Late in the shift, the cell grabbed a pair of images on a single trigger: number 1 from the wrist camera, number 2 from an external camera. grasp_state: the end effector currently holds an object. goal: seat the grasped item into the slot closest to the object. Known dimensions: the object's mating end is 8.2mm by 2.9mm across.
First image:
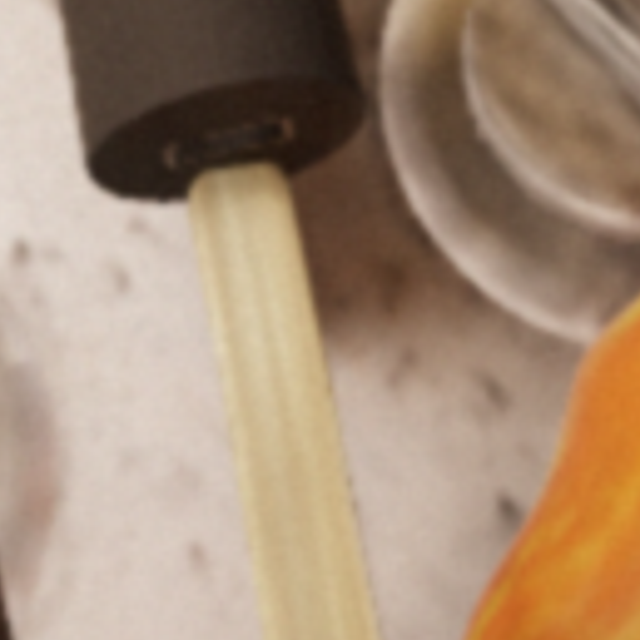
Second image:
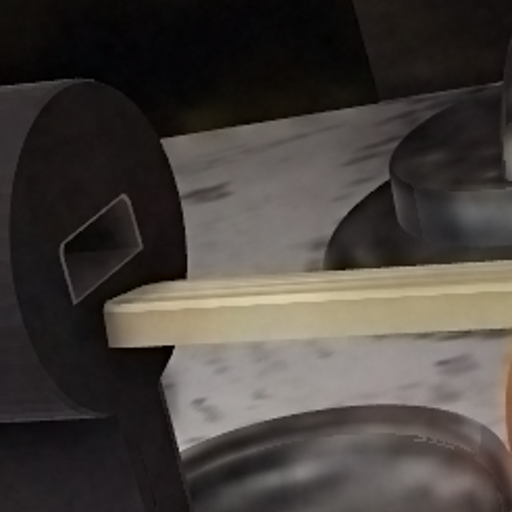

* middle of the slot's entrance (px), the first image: (228, 142)
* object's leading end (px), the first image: (234, 173)
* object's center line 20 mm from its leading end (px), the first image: (285, 435)
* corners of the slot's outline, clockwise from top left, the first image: (169, 146), (283, 119), (286, 138), (173, 165)
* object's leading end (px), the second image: (128, 314)
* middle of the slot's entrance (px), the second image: (100, 247)
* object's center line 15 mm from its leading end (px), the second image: (320, 303)
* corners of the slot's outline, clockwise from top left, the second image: (60, 246), (125, 194), (139, 247), (76, 301)
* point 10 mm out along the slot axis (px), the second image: (228, 237)
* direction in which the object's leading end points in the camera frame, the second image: [-0.81, 0.05, 0.58]
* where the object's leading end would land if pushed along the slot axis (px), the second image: (119, 314)
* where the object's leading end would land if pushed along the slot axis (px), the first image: (232, 165)
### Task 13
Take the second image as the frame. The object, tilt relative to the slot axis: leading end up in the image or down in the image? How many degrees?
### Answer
1° up
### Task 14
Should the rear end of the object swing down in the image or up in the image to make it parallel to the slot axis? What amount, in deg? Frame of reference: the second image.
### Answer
1° up
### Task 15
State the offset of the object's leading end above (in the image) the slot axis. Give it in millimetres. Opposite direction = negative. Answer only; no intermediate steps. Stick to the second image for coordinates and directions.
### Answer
-4.7
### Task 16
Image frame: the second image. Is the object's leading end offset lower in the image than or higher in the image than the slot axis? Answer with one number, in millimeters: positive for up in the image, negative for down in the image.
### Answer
-4.7
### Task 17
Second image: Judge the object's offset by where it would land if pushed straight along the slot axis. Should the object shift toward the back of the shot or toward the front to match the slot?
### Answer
Toward the front
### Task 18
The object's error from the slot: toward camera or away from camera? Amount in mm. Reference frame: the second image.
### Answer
Away from camera, 1.8 mm.
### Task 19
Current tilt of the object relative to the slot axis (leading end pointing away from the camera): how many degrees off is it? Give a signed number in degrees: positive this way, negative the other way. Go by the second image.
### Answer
1
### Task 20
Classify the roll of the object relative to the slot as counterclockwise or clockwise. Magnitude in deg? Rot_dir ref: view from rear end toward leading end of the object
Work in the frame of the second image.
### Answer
10° clockwise
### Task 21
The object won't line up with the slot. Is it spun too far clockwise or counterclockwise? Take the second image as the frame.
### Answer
It's spun 10° too far clockwise.
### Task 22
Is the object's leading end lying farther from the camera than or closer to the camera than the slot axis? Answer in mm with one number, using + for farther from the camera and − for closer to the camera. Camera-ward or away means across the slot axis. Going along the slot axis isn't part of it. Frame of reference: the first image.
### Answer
5.0
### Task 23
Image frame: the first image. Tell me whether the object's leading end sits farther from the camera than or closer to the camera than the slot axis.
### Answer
farther
